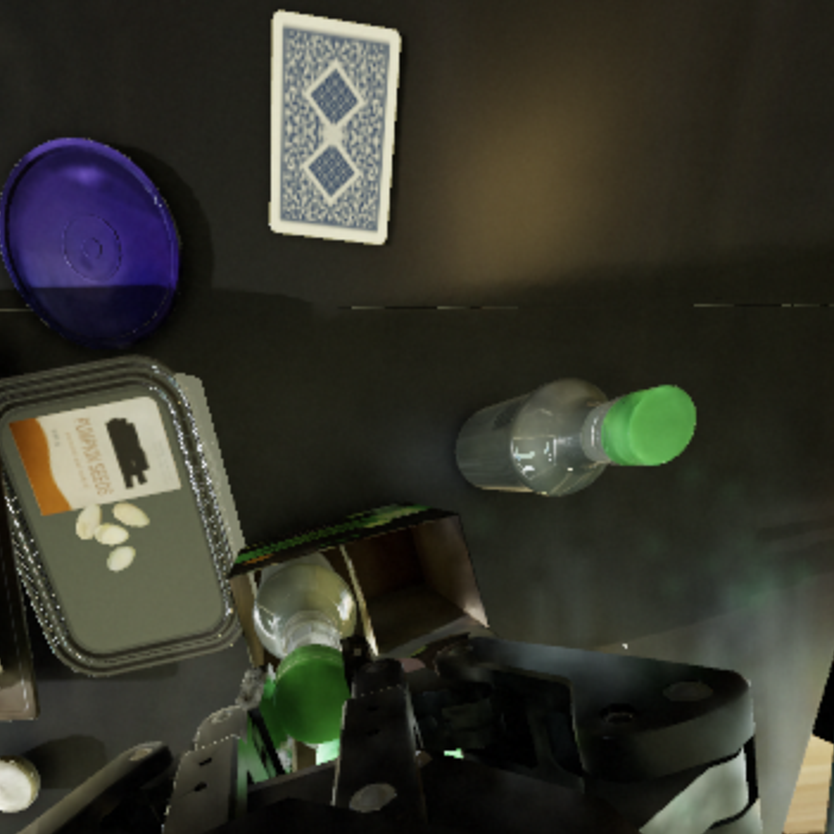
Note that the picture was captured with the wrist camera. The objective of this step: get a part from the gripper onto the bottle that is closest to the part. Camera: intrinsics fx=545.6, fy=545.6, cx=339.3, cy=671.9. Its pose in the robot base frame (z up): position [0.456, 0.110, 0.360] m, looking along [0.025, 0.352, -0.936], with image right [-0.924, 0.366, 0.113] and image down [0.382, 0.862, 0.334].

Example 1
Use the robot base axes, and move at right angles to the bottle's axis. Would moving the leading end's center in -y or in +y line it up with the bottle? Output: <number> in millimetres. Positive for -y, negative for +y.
-5

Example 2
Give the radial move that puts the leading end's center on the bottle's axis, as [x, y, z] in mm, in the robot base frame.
[-0.4, 4.8, 0.0]

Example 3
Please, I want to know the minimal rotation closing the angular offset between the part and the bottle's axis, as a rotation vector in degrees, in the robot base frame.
[-1, -3, 0]

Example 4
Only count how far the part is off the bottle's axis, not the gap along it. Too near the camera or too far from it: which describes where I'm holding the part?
Too near the camera.

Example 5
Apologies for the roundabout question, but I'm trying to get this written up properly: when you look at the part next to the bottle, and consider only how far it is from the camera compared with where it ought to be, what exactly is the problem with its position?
It's too close to the camera

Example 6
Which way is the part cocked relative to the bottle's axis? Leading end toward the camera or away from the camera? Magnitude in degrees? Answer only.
0°
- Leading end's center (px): [316, 682]
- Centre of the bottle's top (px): [314, 658]
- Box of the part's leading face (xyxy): [275, 643, 356, 719]
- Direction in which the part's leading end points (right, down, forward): [-0.06, -0.35, 0.94]

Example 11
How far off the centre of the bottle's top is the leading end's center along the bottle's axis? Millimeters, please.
Hard to tell from this far: probably 33 to 54 mm. A closer look would settle it.
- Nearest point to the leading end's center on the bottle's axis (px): [323, 695]
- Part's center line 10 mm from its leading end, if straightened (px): [318, 694]
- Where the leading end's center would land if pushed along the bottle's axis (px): [308, 647]
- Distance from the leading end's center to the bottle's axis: 5 mm
